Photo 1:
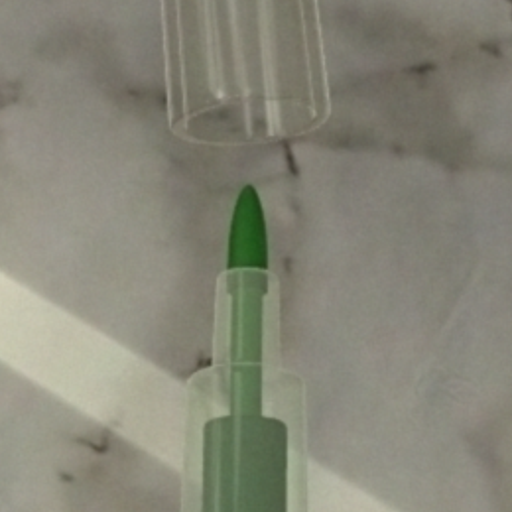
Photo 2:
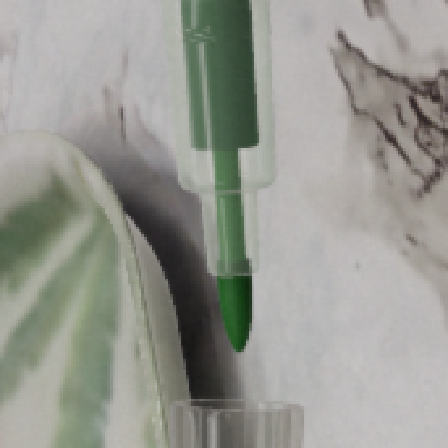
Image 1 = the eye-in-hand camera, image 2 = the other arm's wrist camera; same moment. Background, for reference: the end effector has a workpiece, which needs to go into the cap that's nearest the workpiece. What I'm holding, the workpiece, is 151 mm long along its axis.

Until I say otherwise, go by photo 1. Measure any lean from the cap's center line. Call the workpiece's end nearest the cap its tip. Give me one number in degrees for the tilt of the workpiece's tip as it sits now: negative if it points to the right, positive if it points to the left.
-6.0°
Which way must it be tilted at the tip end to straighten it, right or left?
left
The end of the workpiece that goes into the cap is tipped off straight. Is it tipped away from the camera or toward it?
away
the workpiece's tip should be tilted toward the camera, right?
yes
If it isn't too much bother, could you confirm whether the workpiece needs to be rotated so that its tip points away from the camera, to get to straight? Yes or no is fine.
No
